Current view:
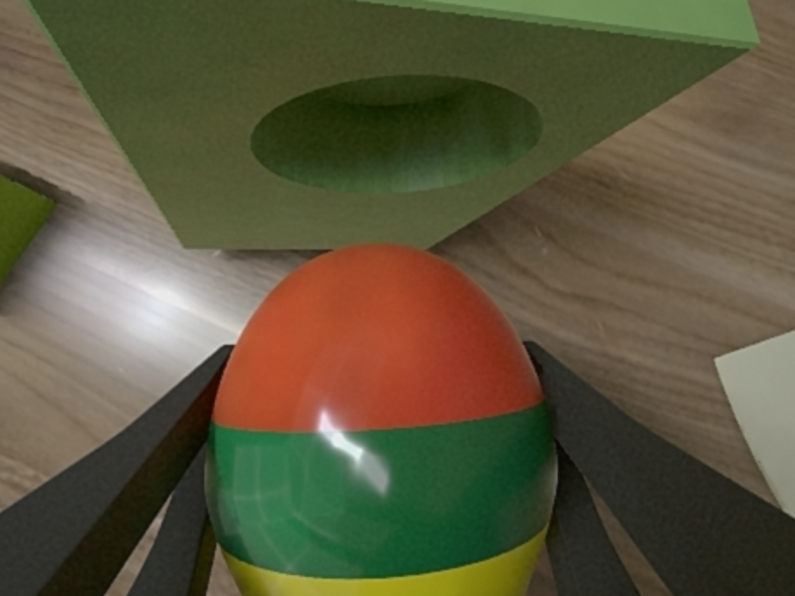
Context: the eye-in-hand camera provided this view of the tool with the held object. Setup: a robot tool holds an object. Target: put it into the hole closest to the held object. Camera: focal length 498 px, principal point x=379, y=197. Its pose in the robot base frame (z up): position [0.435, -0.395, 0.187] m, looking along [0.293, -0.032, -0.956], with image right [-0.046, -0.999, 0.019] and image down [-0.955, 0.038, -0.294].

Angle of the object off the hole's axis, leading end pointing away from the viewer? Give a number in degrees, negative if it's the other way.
-1

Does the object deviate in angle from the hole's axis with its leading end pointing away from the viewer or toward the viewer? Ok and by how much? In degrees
1° toward

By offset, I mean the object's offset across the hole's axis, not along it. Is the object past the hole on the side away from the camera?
No

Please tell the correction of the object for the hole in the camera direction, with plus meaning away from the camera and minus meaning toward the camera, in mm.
+4.1 mm

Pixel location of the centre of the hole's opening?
x=395, y=150

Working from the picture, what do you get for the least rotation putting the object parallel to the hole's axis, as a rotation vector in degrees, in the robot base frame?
[0, 1, 0]

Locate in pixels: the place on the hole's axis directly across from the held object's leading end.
x=401, y=248

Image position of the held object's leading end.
x=371, y=246

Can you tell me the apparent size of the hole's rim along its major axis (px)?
292

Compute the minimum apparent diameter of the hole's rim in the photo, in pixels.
116

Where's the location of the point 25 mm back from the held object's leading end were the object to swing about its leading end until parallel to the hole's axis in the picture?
x=377, y=377

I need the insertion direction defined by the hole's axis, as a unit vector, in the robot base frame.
[1.00, 0.00, 0.00]

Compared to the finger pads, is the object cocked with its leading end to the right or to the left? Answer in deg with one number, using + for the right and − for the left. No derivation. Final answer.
-2

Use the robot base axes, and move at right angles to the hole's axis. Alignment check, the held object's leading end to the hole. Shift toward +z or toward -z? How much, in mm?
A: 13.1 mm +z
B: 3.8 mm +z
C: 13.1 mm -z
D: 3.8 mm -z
D

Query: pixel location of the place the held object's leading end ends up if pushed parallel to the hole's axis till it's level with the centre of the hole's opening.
x=367, y=144

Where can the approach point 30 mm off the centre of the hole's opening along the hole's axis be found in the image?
x=403, y=285

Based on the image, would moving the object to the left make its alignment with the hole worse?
Yes

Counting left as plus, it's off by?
6.1 mm

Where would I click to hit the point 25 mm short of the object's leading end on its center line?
x=378, y=377

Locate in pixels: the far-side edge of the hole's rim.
x=395, y=192

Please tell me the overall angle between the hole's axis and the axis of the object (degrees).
1
